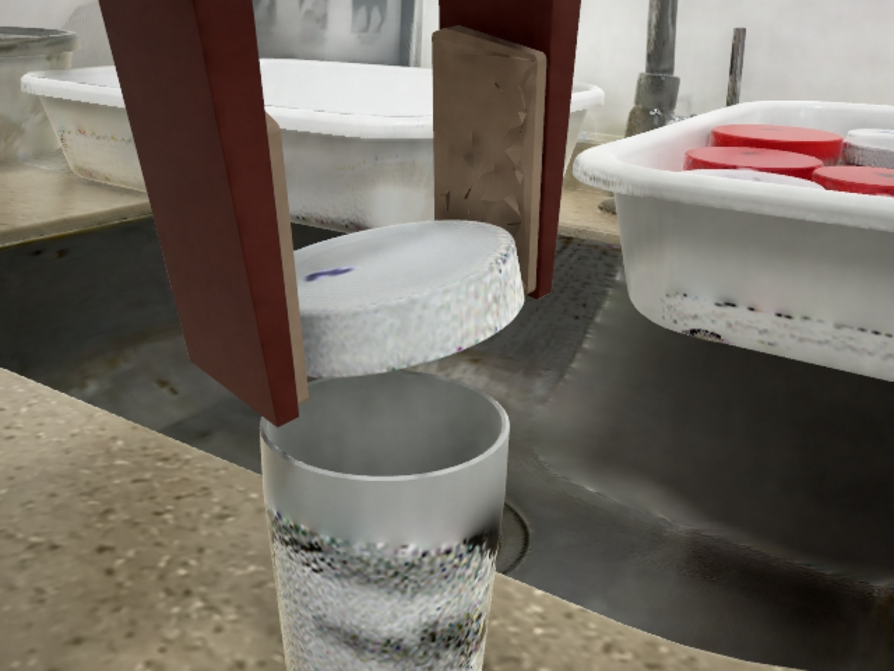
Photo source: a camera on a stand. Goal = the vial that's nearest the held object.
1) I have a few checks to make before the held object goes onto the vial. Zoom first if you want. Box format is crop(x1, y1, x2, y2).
crop(100, 130, 610, 640)
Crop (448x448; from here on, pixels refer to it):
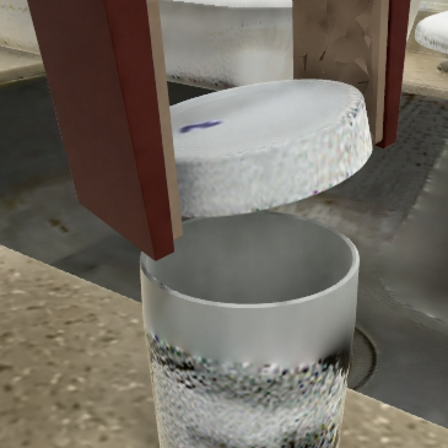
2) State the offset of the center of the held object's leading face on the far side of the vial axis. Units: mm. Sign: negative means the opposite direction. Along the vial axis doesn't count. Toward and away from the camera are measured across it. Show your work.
Leading end at (252, 166), vial at (250, 251)
Gap along the axis ≈ 14.6 mm
Pushed straight on, it lands at (252, 242)
Its miss has a component of 9.9 px further from the camera
Scale that way ≈ 2.36 px/mm
Offset = 9.9 / 2.36 = 4.2 mm
Answer: 4.2
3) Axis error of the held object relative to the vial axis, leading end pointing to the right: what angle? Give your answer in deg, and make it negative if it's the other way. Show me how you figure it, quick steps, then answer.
Leading end at (252, 166)
10 mm back along its center line: (241, 113)
If it were straight, that would be at (253, 112)
The difference has a component of 11.6 px to the left
At about 5.81 px/mm, that's 11.6 / 5.81 = 2.0 mm
Its tail end leans asin(2.0 / 10) = 12° that way, so its leading end points to the right
Answer: 12
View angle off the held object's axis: 71°
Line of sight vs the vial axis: 64°
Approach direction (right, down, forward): [-0.03, 0.94, 0.35]
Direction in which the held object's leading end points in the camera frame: [0.17, 0.92, 0.35]
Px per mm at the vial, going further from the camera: 2.4
